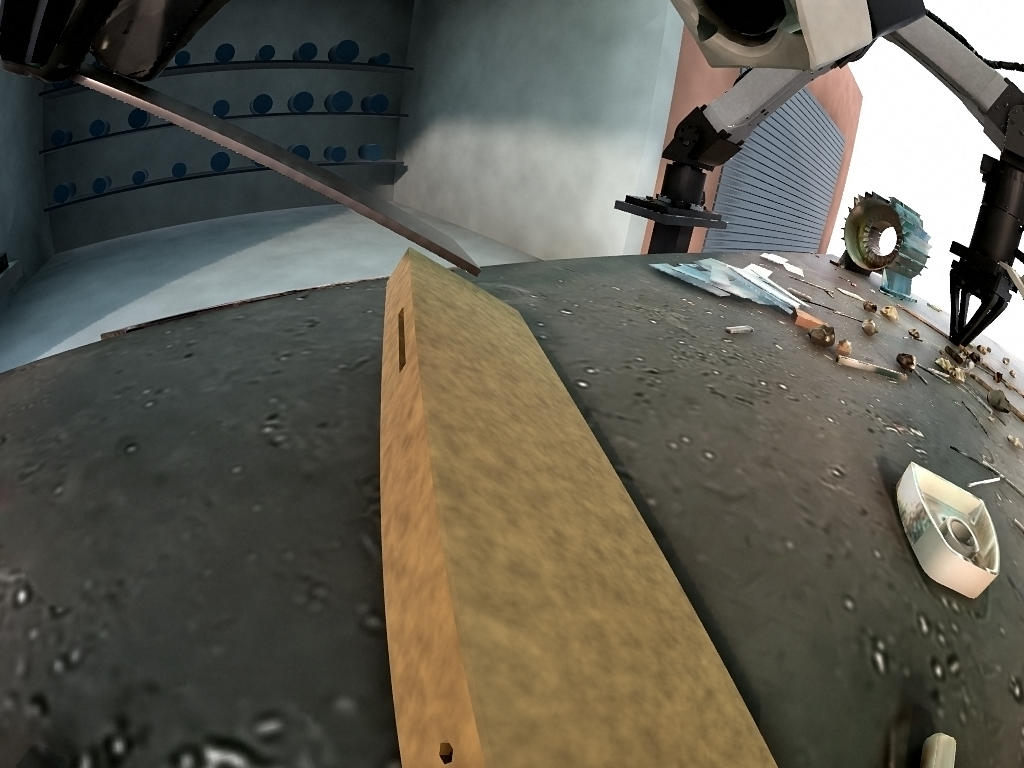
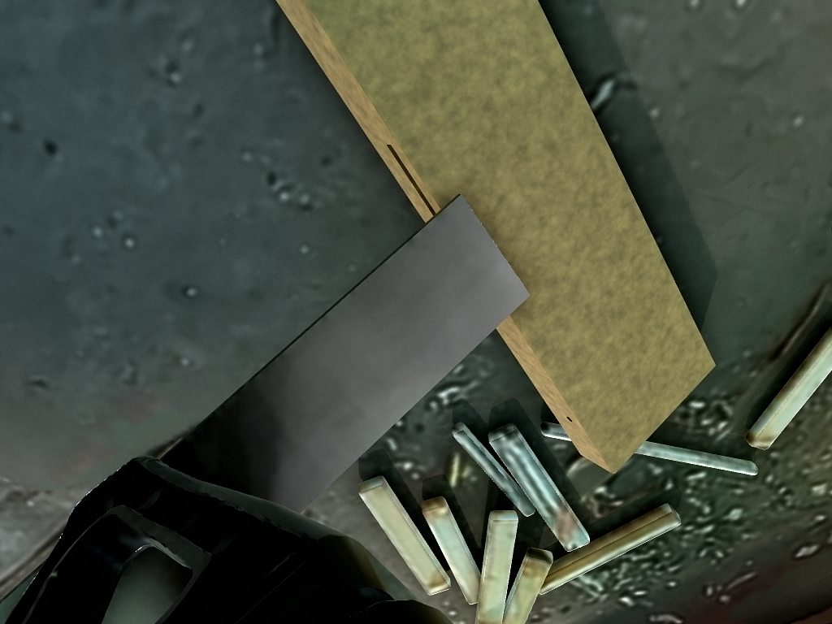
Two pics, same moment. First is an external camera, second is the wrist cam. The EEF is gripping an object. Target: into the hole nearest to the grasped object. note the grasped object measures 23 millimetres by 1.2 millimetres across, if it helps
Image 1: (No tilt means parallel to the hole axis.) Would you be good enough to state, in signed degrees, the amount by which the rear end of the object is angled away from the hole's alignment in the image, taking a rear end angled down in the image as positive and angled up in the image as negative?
+2°
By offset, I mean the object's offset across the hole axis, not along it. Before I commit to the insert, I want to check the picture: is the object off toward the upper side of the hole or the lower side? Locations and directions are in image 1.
It's off toward the upper side in the picture.
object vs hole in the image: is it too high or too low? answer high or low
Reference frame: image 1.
high
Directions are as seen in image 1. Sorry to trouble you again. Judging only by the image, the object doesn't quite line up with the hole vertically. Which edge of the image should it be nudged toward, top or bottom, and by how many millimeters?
Bottom, 16 mm
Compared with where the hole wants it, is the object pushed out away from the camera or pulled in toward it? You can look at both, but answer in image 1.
Pulled in
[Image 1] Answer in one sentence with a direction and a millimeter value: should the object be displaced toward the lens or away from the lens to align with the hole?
It should be displaced 13 mm away from the lens.
